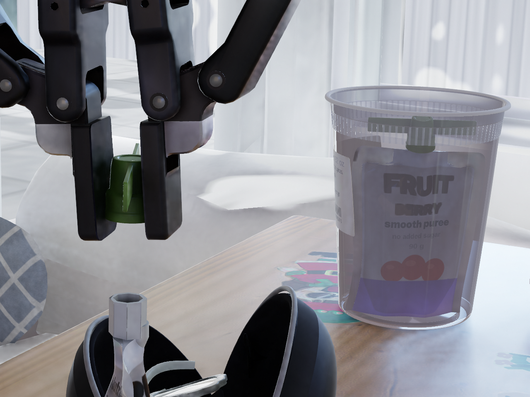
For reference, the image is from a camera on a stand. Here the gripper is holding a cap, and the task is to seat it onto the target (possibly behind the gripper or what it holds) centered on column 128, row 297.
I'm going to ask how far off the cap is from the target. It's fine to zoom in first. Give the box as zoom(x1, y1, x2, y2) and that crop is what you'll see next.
zoom(0, 120, 270, 390)
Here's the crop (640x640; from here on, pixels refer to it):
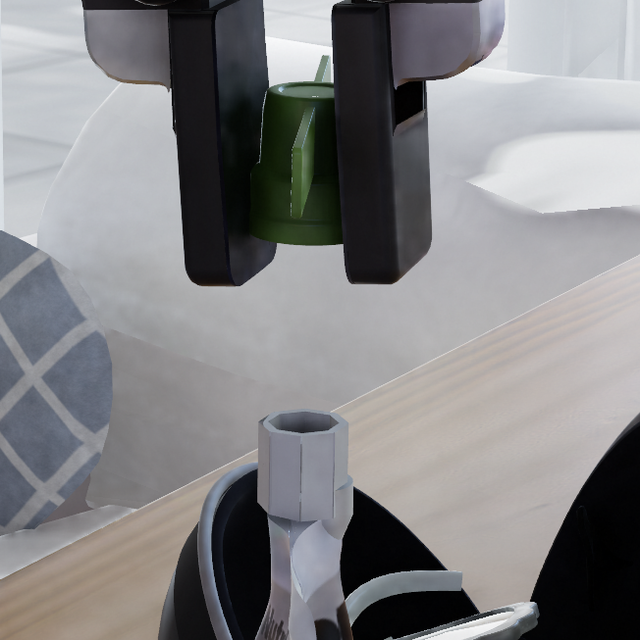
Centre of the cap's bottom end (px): [311, 231]
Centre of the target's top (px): [303, 422]
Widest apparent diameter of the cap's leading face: 133 px
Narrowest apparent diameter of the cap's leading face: 34 px
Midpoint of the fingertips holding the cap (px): [309, 266]
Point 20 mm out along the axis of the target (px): [305, 284]
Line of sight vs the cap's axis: 75°
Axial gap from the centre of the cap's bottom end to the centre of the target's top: 28.3 mm
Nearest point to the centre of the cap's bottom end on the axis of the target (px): [305, 226]
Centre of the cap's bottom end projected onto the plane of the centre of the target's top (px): [309, 428]
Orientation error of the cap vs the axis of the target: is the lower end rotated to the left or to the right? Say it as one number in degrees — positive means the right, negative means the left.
0
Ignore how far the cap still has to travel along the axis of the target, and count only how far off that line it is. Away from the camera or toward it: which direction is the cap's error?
Toward the camera.
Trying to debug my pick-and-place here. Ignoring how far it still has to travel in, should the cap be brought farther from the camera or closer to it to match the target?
Farther
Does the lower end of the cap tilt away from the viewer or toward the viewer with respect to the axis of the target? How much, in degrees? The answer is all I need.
1° away
